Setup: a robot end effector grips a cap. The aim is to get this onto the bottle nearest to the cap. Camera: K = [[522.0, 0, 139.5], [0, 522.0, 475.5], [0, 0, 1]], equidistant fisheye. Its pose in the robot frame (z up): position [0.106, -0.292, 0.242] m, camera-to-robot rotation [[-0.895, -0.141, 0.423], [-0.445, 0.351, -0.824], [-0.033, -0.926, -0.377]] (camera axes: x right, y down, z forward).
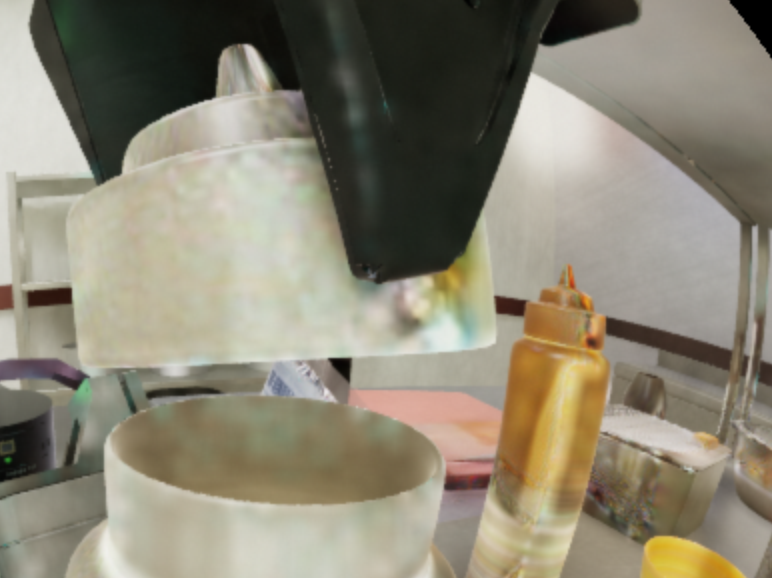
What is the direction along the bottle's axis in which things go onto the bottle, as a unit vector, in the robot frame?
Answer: [0.00, 0.00, -1.00]
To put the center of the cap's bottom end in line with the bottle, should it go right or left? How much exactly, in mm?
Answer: left, 1.2 mm
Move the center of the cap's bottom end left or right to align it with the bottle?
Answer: left
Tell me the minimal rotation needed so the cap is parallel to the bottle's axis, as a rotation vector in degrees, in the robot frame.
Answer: [-4, -7, 0]
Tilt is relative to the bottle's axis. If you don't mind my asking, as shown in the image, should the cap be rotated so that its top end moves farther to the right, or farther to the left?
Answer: Its top end should move 6° farther to the right.
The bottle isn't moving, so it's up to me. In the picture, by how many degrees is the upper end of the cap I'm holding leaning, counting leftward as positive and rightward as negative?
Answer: 6°
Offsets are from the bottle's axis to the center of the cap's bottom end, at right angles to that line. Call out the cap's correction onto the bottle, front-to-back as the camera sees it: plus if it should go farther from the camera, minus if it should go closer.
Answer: +2.0 mm
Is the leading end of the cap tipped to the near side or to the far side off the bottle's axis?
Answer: near side
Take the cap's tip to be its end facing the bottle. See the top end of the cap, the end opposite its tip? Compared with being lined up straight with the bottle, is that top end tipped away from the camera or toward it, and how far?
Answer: Away from the camera, 5 degrees.
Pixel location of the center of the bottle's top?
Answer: (276, 434)
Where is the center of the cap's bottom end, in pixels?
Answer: (287, 345)
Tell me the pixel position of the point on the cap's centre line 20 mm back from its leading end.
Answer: (273, 208)
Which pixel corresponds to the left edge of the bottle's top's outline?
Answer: (111, 425)
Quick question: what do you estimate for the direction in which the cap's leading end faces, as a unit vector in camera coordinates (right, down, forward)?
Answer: [0.11, 0.96, 0.27]
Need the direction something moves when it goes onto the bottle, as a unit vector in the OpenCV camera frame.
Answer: [0.03, 0.93, 0.38]
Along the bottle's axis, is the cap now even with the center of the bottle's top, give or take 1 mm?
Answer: no
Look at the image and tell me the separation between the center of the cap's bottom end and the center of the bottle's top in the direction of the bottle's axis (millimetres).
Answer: 14.2 mm
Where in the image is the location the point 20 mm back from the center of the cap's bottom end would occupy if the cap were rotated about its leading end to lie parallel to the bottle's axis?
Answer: (288, 205)
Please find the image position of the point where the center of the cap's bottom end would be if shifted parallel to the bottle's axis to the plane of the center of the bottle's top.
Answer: (283, 438)
